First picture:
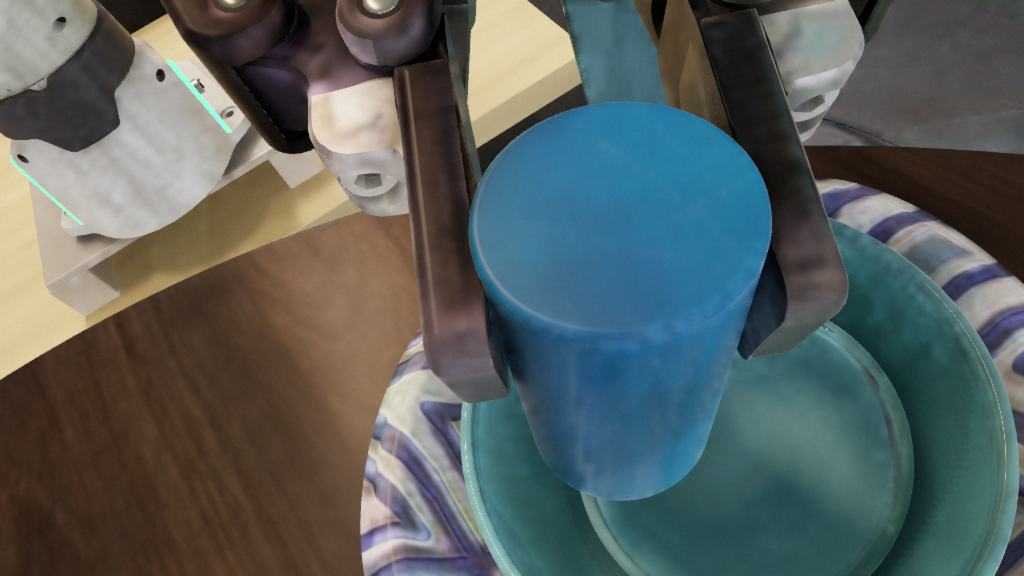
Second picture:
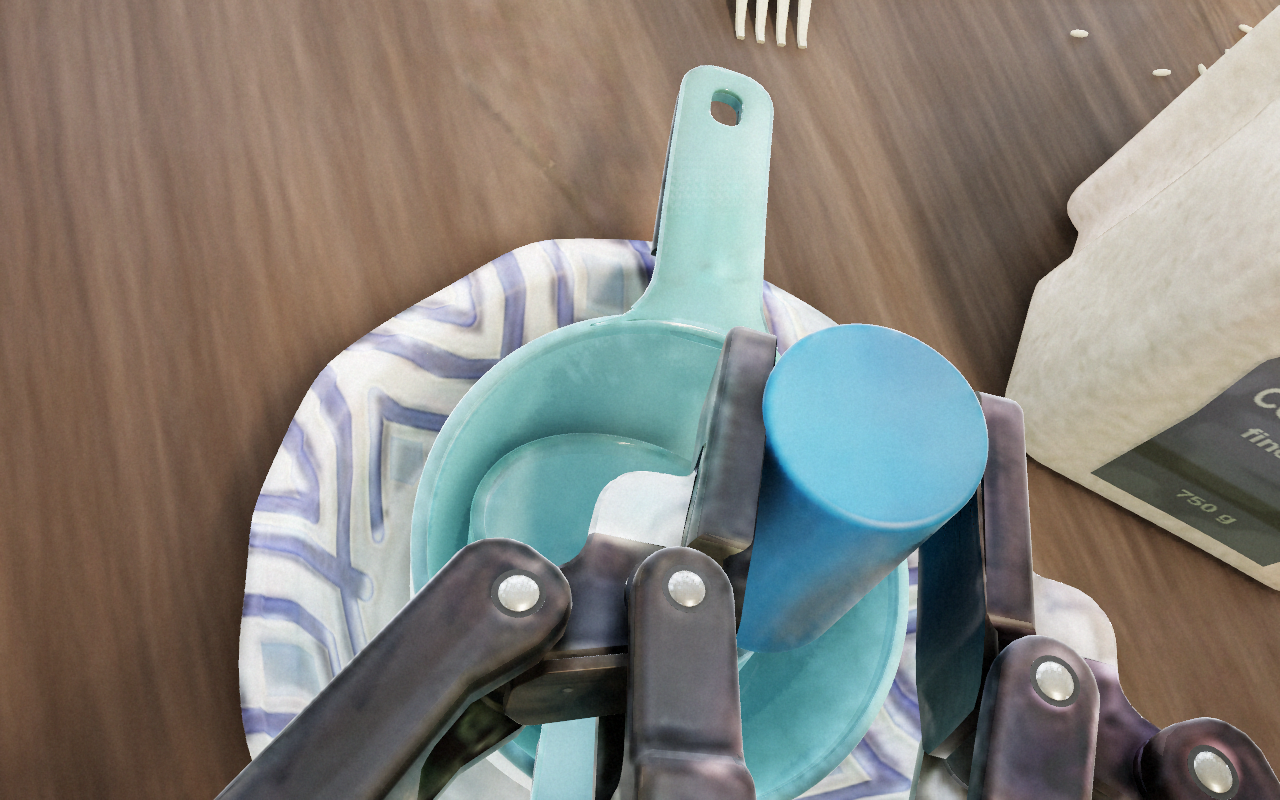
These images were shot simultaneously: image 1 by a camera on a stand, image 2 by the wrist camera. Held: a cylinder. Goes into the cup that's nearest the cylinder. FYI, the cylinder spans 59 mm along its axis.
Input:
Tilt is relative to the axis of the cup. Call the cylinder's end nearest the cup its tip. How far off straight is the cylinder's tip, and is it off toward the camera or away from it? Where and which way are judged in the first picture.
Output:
3°, away from the camera
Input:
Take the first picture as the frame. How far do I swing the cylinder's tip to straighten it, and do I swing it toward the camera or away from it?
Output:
3°, toward the camera
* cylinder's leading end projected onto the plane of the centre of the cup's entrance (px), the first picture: (620, 419)
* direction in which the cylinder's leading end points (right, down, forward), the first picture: [0.14, 0.51, 0.85]
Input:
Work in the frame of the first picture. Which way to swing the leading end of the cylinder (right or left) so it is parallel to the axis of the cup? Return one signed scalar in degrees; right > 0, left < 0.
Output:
6
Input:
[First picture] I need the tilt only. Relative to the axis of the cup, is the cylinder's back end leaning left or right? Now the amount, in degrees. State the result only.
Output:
right, 6°
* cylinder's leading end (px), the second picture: (761, 569)
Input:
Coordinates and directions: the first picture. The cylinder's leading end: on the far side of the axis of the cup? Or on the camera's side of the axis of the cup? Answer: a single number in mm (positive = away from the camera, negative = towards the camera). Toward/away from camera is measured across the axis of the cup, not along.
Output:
-1
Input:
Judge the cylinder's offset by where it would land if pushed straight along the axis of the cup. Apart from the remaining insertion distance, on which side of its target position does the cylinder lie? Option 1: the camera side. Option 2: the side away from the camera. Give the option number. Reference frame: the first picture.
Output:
1
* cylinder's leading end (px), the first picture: (618, 414)
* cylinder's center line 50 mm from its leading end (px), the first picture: (613, 258)
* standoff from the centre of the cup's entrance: 2 mm
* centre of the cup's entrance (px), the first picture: (705, 401)
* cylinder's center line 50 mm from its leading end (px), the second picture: (857, 449)
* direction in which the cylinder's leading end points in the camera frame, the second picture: [-0.17, 0.46, 0.87]
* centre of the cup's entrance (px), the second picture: (676, 548)
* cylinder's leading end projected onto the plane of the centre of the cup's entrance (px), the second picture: (756, 572)
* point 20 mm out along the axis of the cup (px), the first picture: (702, 348)
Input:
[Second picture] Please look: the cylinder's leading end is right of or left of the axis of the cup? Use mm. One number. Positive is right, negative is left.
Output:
15
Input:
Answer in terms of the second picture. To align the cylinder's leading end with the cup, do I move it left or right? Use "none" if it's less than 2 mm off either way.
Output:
left
